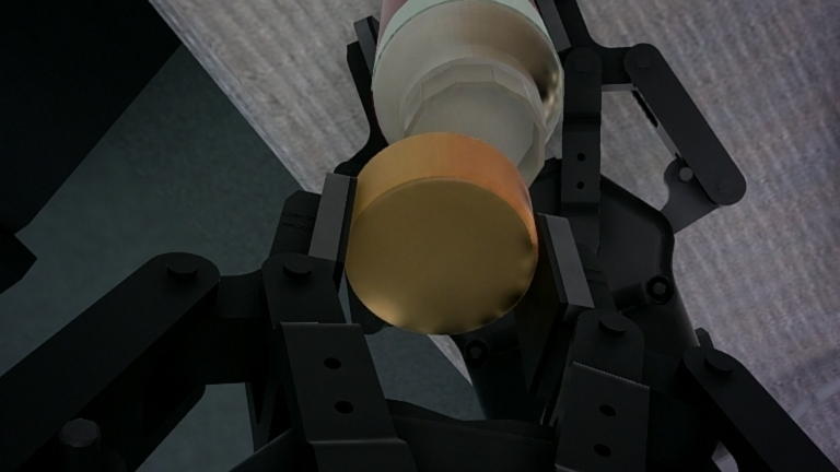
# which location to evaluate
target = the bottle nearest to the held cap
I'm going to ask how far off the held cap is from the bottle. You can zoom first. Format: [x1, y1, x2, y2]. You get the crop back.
[200, 0, 590, 390]
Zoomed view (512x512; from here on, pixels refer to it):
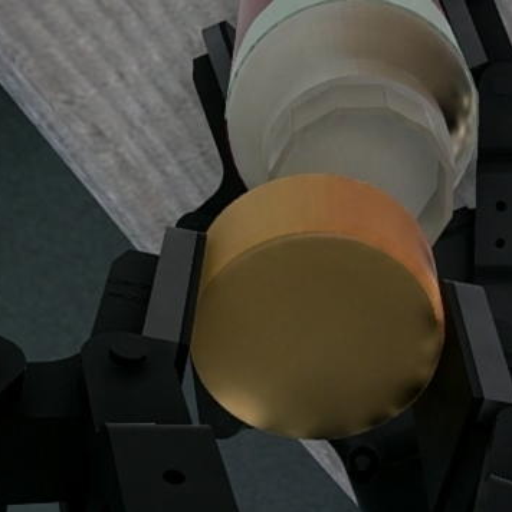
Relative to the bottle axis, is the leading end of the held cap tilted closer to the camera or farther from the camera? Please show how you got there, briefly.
Leading end at x=314, y=282
10 mm back along its center line: x=315, y=313
If it were straight, that would be at x=315, y=309
The difference has a component of 3.9 px farther from the camera
At about 5.47 px/mm, that's 3.9 / 5.47 = 0.7 mm
Its rear end leans asin(0.7 / 10) = 4° that way, so its leading end points closer to the camera
=> Closer
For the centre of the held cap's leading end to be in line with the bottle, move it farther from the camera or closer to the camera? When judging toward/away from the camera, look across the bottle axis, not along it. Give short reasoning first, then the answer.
Leading end at x=314, y=282, bottle at x=361, y=196
Gap along the axis ≈ 24.5 mm
Pushed straight on, it lands at x=312, y=223
Its miss has a component of 23.7 px farther from the camera
Scale that way ≈ 4.97 px/mm
Offset = 23.7 / 4.97 = 4.8 mm
=> Closer
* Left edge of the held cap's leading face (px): x=194, y=291
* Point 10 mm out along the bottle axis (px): x=363, y=217
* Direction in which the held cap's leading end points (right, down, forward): [0.00, -0.53, 0.85]
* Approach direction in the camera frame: [0.01, -0.47, 0.89]
